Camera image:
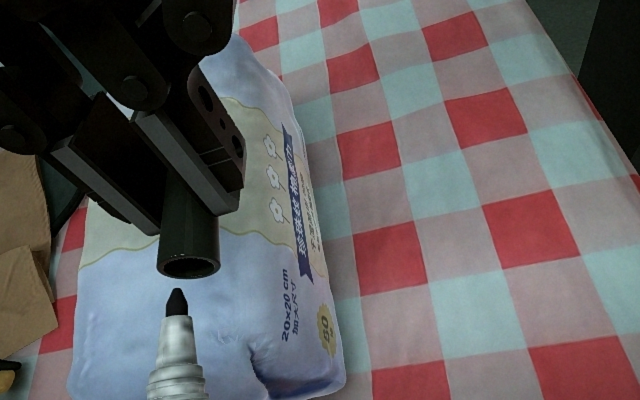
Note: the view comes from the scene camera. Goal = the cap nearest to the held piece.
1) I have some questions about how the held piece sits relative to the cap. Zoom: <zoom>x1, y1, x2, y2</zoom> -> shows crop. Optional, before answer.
<zoom>60, 200, 260, 400</zoom>
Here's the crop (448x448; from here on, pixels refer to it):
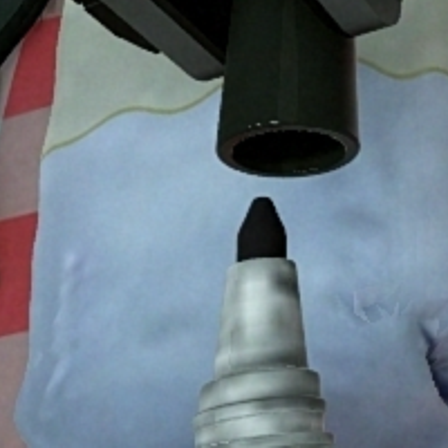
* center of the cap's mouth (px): (289, 153)
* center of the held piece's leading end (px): (262, 198)
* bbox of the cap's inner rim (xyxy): [232, 130, 344, 173]
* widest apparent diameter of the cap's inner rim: 113 px
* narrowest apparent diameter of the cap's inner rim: 42 px
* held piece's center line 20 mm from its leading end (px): (261, 391)
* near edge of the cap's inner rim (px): (291, 130)
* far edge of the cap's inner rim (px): (288, 173)
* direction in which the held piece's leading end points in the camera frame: [-0.16, -0.86, 0.48]
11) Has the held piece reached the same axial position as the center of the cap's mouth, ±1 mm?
no
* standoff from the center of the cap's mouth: 7 mm
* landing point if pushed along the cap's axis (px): (264, 140)
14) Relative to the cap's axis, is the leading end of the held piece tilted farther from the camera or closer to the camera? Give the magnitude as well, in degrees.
closer, 1.3°
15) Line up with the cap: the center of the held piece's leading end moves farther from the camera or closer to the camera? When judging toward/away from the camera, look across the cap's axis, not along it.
farther
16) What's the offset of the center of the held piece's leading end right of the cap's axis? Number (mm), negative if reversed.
-3
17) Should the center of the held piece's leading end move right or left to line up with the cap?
right
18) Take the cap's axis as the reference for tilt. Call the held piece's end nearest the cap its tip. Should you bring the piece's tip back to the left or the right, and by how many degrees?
The right, 2.0°
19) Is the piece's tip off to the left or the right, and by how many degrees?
The left, 2.0°
